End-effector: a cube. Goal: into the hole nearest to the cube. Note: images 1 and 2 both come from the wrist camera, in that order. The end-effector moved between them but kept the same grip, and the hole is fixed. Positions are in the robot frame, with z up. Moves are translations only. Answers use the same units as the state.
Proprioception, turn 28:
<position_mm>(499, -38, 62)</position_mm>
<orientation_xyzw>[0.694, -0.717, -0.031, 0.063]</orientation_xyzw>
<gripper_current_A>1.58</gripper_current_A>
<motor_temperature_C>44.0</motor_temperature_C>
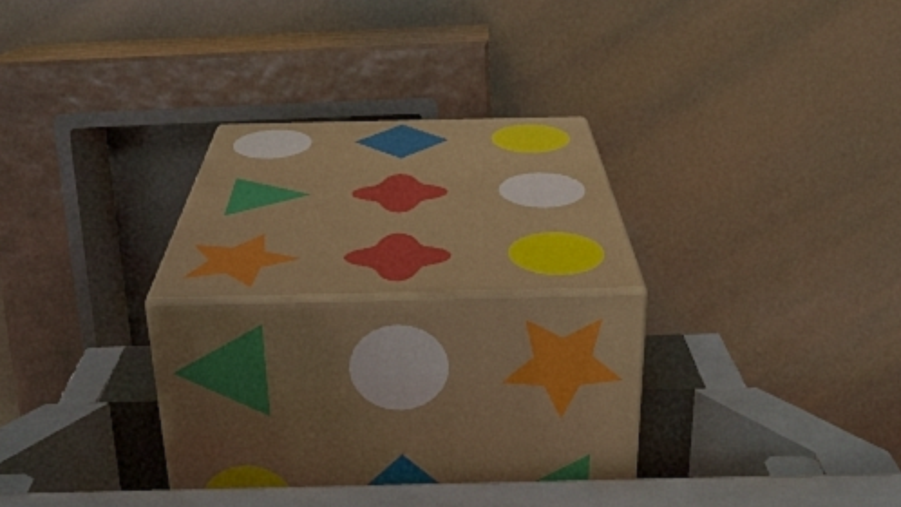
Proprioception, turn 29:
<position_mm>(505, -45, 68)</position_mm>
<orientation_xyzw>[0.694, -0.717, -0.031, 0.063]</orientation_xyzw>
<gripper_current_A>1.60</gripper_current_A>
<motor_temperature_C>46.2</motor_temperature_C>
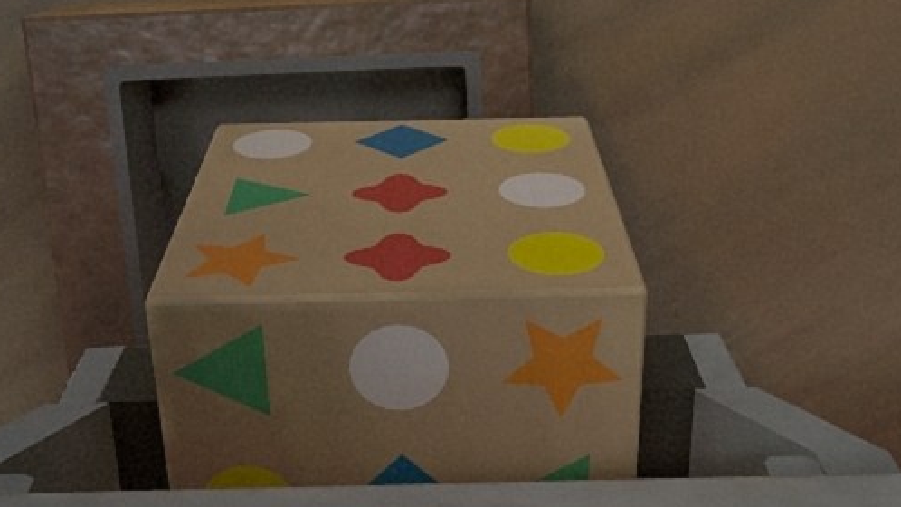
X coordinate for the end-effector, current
505

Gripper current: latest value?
1.60 A

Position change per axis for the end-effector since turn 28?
(6, -7, 6)
